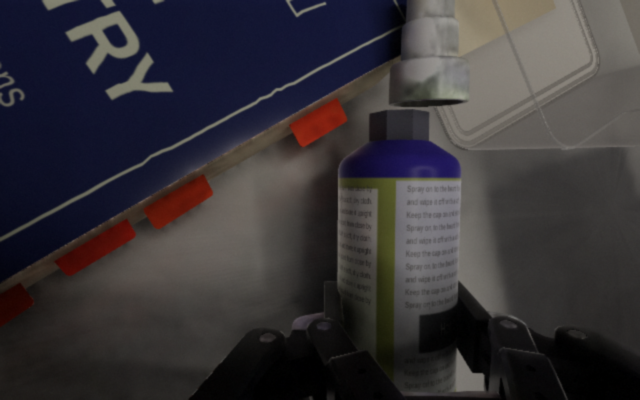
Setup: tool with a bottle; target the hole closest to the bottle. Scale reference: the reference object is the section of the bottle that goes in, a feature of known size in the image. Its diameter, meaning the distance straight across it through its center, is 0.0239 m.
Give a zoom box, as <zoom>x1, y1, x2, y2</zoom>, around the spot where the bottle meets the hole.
<zoom>290, 60, 530, 300</zoom>
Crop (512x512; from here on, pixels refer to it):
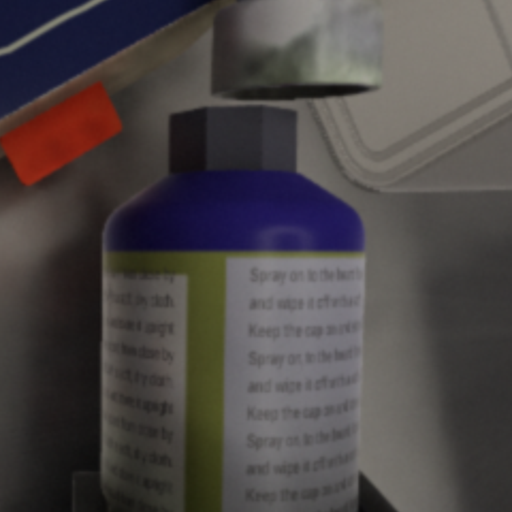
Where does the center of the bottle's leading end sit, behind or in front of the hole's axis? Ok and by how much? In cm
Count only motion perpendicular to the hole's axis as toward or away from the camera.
Hard to tell from this view: somewhere between 0.20 cm in front and 1.50 cm behind. I'd look again from closer, or from another side.
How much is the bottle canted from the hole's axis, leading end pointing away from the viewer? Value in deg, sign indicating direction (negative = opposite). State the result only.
6
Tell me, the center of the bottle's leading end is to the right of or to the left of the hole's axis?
Left
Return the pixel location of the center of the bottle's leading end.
[231, 117]
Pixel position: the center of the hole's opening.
[293, 92]
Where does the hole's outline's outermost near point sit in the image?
[296, 85]
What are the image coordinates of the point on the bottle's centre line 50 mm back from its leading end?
[227, 368]
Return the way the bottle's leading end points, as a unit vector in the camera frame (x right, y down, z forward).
[0.00, -1.00, -0.06]
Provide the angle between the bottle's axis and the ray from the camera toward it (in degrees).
80 degrees
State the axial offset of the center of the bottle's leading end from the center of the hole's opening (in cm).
0.40 cm
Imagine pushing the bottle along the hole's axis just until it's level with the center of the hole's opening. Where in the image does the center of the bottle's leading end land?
[231, 96]
